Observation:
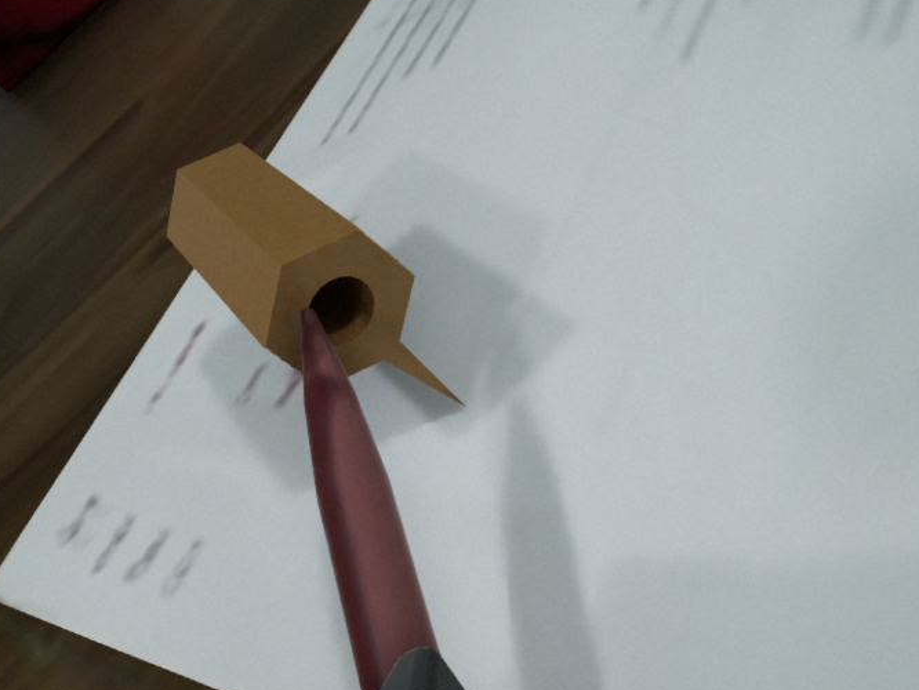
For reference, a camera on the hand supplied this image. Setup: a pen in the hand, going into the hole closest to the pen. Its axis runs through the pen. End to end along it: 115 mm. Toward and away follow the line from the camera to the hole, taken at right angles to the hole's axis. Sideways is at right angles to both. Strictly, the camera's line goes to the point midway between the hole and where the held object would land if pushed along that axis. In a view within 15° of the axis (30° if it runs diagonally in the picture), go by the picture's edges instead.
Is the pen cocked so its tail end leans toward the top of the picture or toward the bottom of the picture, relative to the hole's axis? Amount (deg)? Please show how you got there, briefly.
Leading end at [306, 309]
30 mm back along its center line: [353, 491]
If it were straight, that would be at [402, 402]
The difference has a component of 101.1 px toward the bottom of the picture
At about 8.49 px/mm, that's 101.1 / 8.49 = 11.9 mm
Its tail end leans asin(11.9 / 30) = 23° that way, so its leading end points toward the top of the picture
Answer: 23° down

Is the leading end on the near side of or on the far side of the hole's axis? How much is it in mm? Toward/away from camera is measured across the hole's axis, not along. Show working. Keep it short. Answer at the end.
Leading end at [306, 309], hole at [341, 311]
Gap along the axis ≈ 1.6 mm
Pushed straight in, it lands at [302, 305]
Its miss has a component of 31.9 px to the near side
Scale that way ≈ 6.11 px/mm
Offset = 31.9 / 6.11 = 5.2 mm
Answer: 5.2 mm to the near side
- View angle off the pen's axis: 49°
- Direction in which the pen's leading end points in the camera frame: [-0.18, -0.73, 0.66]
